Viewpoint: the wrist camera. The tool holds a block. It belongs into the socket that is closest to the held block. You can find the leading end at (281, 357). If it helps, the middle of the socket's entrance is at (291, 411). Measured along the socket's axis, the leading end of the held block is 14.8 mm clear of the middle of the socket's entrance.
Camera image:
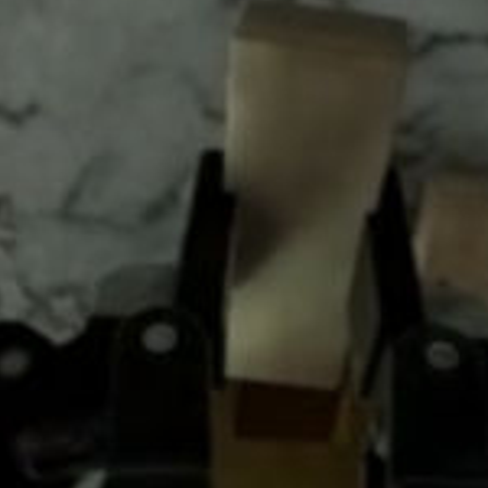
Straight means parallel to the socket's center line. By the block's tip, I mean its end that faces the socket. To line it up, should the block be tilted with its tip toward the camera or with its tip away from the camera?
Tilt it 2° with its tip away from the camera.

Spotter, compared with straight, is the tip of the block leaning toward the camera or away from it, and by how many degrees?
Toward the camera, 2°

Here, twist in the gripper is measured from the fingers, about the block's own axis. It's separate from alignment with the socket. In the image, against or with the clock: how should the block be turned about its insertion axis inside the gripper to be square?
against the clock

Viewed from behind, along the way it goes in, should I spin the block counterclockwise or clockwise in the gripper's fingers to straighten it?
counterclockwise

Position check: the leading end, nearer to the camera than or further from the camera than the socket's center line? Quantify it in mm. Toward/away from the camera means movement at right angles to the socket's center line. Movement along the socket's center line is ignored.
Further, 3.7 mm

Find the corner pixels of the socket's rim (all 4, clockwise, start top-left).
(235, 379), (346, 385), (349, 443), (232, 438)

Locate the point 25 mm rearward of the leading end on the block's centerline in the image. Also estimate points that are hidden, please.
(291, 273)

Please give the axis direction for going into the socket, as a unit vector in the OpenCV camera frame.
[-0.16, 0.69, 0.71]

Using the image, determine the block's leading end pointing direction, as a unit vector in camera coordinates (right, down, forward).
[-0.15, 0.72, 0.68]

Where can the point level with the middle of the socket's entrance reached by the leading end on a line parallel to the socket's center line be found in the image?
(275, 394)

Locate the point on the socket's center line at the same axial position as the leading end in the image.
(297, 374)
